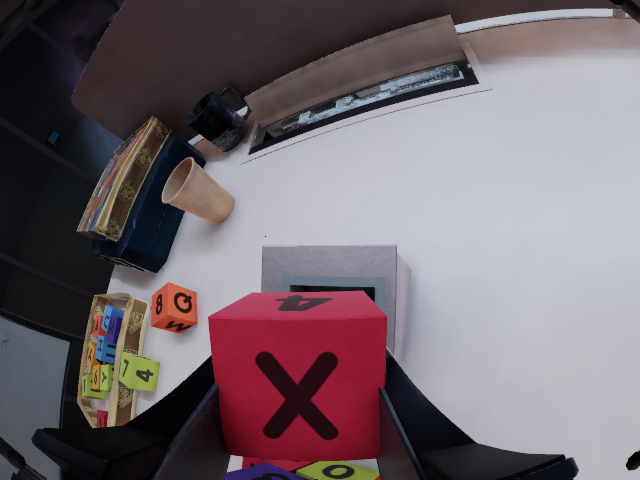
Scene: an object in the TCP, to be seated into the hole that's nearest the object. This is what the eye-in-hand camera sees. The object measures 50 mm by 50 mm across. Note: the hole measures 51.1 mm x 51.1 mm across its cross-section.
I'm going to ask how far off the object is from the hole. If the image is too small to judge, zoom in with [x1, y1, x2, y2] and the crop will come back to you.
[170, 160, 430, 420]
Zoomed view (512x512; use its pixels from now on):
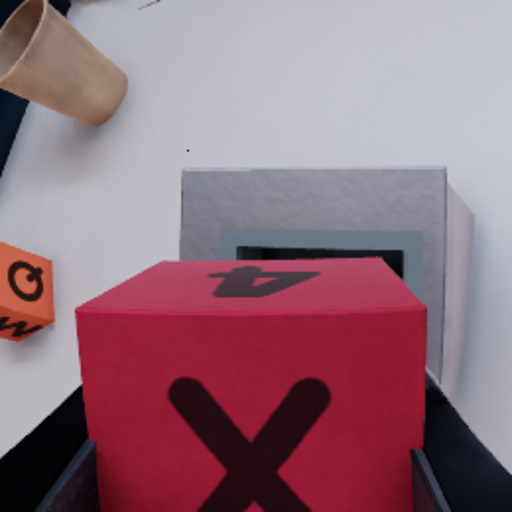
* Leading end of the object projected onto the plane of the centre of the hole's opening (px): (313, 334)
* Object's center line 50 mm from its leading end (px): (252, 472)
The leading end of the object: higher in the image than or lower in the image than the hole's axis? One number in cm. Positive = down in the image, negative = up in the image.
+0.03
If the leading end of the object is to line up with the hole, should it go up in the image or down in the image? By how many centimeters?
Up, 0.03 cm
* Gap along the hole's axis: 4.16 cm
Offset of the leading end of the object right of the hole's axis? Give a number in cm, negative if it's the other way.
-0.07
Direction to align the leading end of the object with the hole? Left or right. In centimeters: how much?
Right, 0.07 cm
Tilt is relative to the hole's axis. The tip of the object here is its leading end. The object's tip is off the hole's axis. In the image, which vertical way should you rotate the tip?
Down
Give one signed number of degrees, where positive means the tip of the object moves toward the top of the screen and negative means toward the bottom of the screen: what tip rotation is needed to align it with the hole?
-5
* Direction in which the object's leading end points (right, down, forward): [0.02, 0.04, 1.00]
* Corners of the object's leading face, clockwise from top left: (160, 260), (381, 256), (380, 456), (175, 456)
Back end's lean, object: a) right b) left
a
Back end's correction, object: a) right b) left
b
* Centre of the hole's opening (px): (315, 333)
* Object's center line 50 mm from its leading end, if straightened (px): (175, 438)
